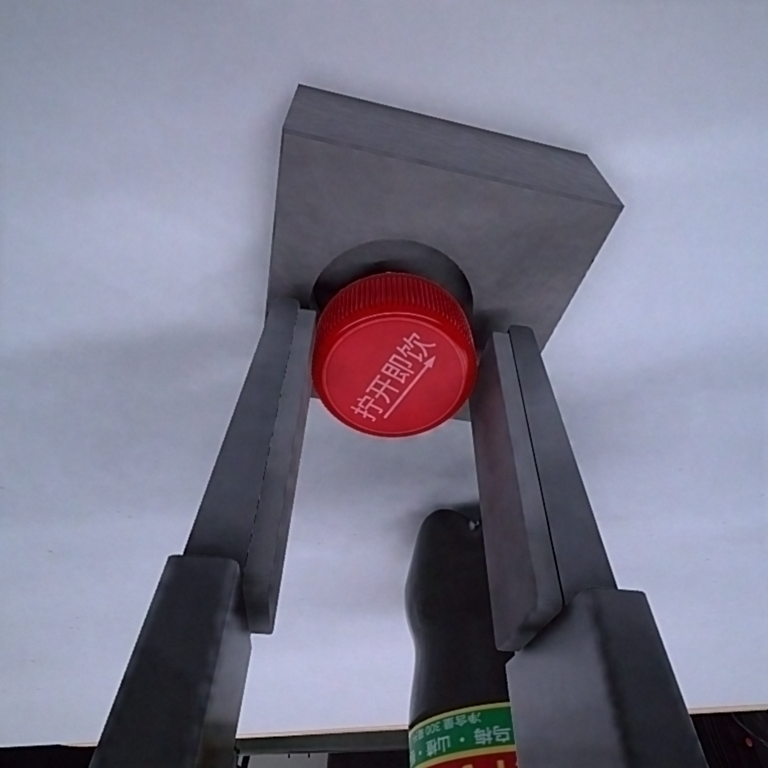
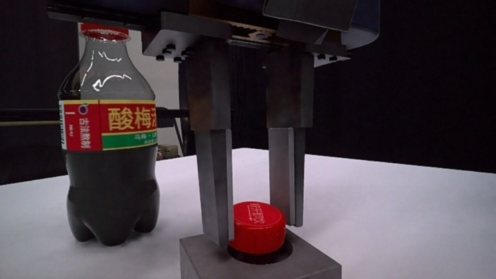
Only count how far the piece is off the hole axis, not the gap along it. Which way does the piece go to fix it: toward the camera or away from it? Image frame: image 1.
Toward the camera, 4 mm.
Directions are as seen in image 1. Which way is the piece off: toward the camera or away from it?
Away from the camera, 4 mm.
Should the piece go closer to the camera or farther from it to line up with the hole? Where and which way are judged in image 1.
Closer
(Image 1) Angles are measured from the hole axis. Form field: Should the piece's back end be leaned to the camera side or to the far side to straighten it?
The back end should be leaned 8° to the far side.
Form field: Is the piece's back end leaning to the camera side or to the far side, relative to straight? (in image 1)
The back end leans 8° to the camera side.
